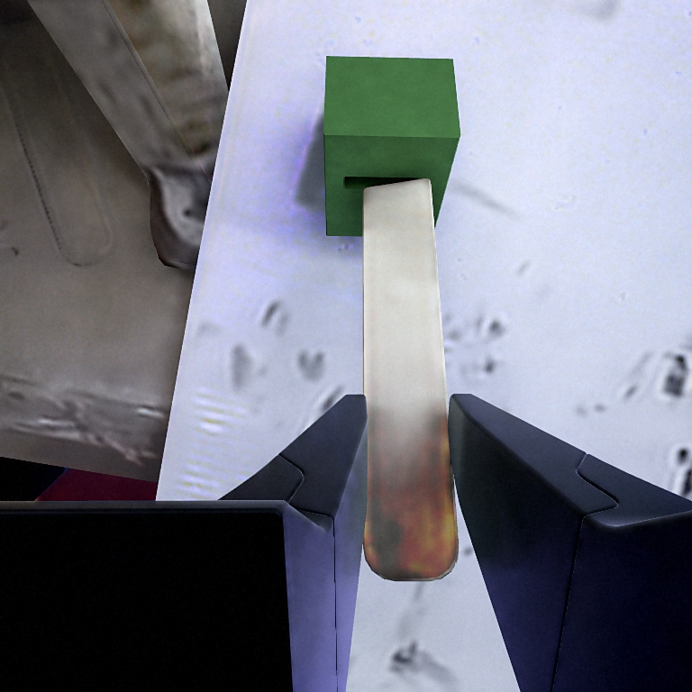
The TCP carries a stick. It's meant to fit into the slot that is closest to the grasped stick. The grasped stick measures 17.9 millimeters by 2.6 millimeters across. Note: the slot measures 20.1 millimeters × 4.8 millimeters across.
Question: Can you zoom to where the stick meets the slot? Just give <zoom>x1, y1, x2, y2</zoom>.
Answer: <zoom>260, 60, 560, 360</zoom>
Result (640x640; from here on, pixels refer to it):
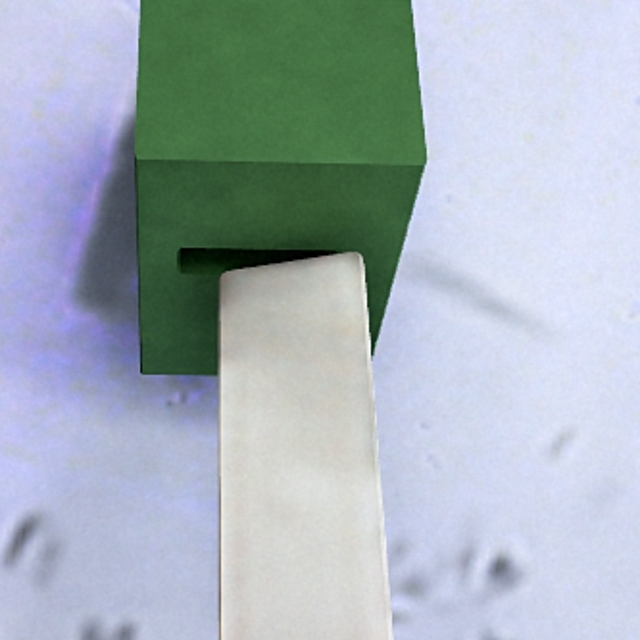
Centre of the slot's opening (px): [257, 262]
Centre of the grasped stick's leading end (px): [290, 266]
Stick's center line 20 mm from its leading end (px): [295, 397]
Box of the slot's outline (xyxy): [177, 247, 339, 276]
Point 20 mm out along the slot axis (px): [259, 394]
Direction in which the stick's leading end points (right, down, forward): [0.01, -0.89, 0.46]
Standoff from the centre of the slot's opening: 3 mm
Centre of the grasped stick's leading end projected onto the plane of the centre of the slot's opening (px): [289, 249]

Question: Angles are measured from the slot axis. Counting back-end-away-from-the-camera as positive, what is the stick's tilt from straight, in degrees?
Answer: -3 degrees

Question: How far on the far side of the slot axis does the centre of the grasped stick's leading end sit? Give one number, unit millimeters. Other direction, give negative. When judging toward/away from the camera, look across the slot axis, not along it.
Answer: -2

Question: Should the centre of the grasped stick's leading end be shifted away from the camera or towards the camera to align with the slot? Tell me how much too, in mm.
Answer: 2 mm away

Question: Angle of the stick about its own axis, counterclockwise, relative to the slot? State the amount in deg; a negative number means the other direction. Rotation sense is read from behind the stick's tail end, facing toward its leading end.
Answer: 14

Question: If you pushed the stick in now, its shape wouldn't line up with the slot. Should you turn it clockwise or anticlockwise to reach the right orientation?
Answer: Turn it clockwise.
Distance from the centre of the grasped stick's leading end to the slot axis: 5 mm
